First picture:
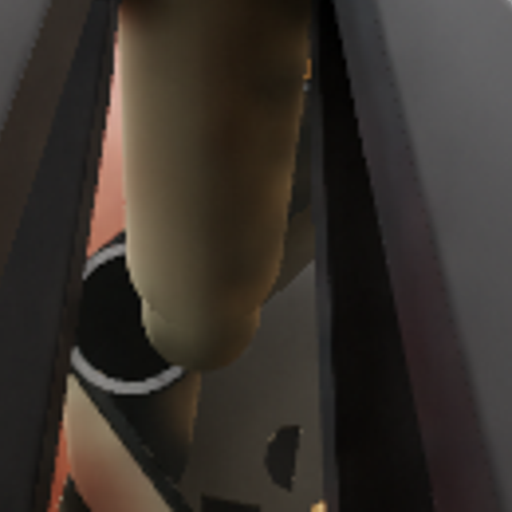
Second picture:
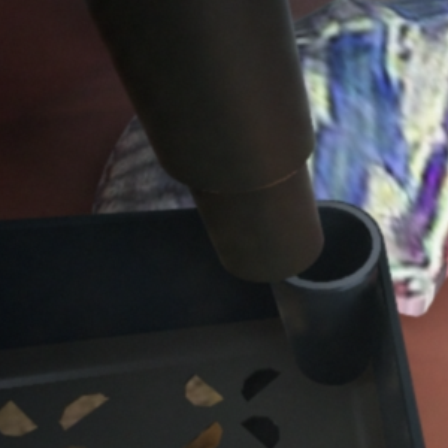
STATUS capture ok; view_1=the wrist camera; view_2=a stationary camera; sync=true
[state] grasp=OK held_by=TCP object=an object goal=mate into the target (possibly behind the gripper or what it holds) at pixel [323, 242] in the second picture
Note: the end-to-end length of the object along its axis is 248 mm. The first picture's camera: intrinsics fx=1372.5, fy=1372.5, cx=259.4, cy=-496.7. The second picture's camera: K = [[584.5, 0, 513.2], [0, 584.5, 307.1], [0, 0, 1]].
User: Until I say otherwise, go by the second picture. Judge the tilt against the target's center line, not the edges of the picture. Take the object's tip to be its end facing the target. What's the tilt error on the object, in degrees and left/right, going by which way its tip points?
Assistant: 4° right
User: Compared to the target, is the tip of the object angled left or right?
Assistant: Right.
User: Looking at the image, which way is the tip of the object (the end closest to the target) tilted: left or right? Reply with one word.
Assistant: right
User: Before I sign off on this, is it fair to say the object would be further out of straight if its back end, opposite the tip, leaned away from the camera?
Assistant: Yes
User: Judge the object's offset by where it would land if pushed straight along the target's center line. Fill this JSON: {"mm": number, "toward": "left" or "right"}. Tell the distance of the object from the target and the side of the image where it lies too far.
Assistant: {"mm": 6.8, "toward": "left"}
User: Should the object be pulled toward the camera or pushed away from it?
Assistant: pushed
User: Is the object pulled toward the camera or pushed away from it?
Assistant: pulled
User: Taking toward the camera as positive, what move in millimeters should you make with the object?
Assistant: -4.3 mm
